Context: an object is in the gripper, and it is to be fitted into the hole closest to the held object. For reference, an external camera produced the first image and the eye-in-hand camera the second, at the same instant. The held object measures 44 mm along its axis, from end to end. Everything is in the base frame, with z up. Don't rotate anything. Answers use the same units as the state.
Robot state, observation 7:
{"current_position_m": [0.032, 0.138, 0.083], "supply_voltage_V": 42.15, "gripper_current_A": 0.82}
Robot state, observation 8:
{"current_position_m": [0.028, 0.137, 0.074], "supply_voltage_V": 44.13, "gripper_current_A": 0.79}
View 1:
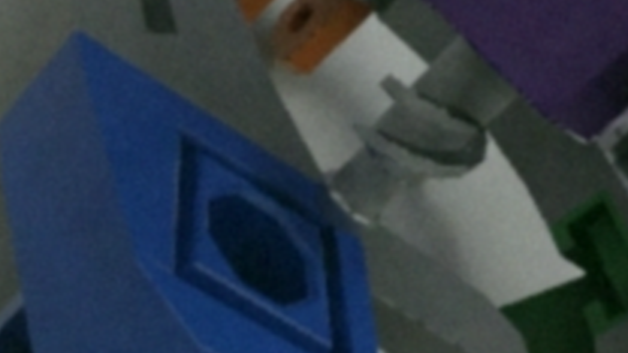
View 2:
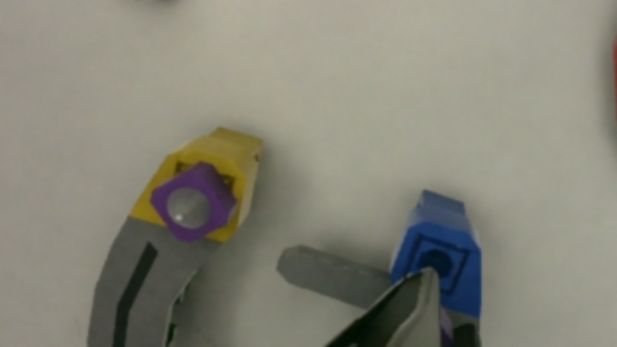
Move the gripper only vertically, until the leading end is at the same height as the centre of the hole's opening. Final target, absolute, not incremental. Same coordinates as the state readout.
[0.028, 0.137, 0.071]
